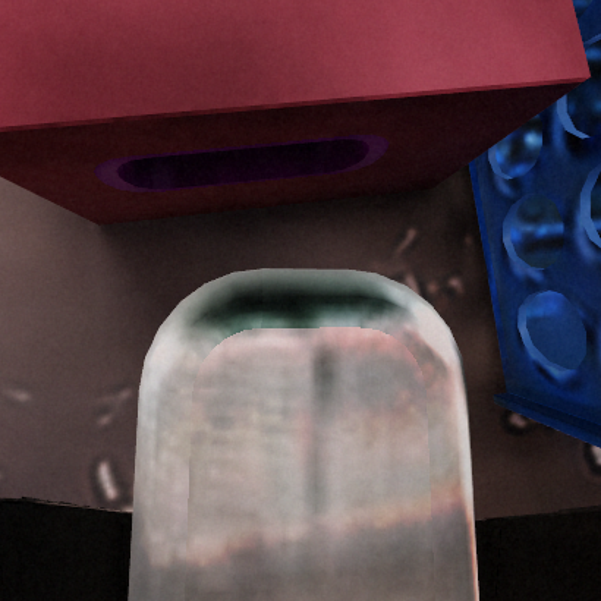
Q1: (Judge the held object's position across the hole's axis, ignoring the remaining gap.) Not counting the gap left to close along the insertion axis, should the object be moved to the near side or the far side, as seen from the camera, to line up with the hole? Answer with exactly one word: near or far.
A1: far
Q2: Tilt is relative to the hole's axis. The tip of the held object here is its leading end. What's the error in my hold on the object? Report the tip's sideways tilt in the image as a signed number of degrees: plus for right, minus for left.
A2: 8°
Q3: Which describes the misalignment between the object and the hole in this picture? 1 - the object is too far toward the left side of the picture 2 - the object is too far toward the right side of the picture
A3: 2
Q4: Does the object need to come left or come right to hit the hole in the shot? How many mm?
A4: Left, 9.8 mm
